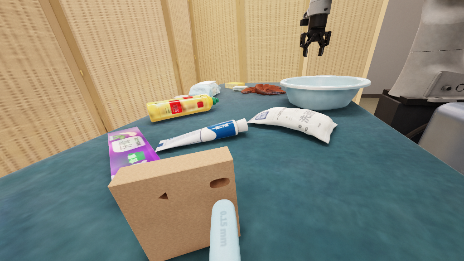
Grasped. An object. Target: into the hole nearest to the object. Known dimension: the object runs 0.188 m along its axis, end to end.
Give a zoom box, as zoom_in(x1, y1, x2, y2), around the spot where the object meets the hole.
zoom_in(170, 151, 280, 261)
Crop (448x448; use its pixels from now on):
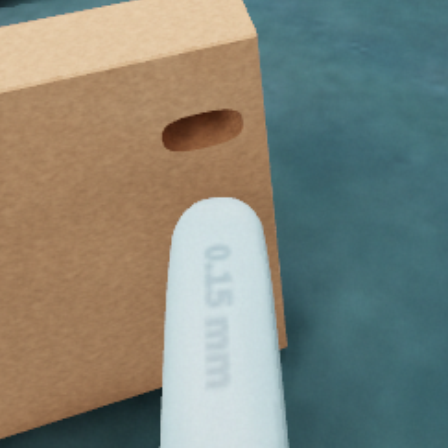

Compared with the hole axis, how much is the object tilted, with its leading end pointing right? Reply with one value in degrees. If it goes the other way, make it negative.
11

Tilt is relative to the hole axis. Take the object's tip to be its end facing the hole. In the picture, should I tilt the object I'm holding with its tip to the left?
Yes

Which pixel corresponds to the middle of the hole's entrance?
(203, 130)

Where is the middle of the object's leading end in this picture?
(218, 200)

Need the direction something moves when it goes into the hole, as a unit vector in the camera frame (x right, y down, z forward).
[-0.24, -0.39, 0.89]

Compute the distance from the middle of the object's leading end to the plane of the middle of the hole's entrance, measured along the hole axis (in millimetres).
16 mm

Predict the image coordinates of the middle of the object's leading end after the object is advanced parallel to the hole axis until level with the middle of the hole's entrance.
(201, 133)

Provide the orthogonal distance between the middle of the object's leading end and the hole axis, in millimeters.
1 mm
